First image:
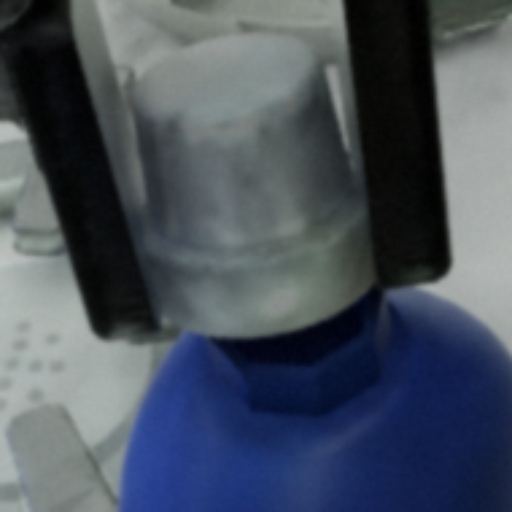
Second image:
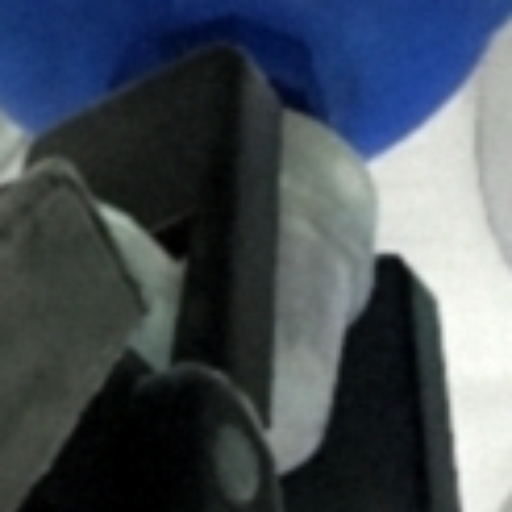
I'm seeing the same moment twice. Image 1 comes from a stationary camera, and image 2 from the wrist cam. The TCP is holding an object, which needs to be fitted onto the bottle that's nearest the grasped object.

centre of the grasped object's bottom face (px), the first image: (267, 273)
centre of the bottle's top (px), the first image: (293, 306)
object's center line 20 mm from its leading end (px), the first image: (230, 104)
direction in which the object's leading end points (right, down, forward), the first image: [0.23, 0.85, 0.48]
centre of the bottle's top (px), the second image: (231, 145)
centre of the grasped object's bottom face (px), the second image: (241, 196)
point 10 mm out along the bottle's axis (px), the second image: (242, 215)
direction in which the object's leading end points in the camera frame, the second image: [0.05, -0.60, 0.80]
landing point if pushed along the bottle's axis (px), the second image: (235, 162)
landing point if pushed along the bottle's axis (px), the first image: (274, 304)

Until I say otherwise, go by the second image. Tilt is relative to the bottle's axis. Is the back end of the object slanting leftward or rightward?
It slants leftward.

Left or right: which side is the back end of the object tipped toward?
Left

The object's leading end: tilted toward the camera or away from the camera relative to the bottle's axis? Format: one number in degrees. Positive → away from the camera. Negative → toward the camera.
-6

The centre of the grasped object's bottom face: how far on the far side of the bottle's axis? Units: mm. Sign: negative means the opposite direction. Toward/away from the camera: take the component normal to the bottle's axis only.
2
